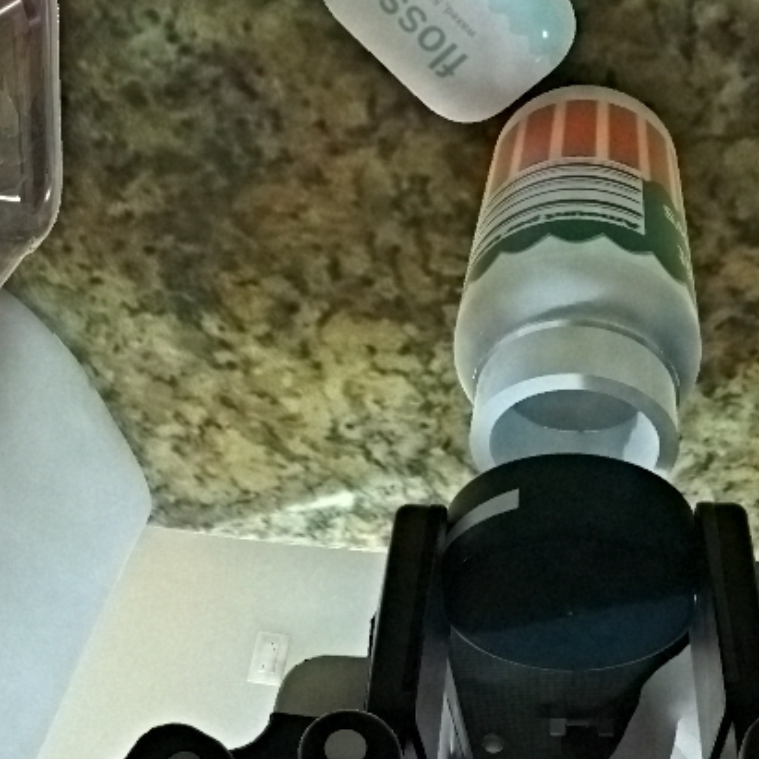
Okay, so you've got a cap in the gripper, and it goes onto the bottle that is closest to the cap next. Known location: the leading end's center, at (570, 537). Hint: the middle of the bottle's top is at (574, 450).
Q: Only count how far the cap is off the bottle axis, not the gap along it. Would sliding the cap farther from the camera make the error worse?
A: No
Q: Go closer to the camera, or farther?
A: Farther.
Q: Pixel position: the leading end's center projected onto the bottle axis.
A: (572, 553)
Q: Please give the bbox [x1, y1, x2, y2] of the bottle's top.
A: [469, 375, 678, 512]
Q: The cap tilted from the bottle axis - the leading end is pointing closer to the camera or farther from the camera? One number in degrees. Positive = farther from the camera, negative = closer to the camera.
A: 2
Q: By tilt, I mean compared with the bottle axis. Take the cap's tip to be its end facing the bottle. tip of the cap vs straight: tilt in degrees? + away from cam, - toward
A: +2°
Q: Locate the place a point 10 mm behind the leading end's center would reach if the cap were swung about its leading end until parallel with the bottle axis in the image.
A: (569, 589)
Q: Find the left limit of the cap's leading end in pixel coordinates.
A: (444, 533)
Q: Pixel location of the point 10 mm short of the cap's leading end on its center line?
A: (570, 587)
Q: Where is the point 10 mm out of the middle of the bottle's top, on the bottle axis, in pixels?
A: (573, 492)
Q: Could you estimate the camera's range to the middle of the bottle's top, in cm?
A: 15.9 cm
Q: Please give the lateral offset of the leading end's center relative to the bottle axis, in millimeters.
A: 4.7
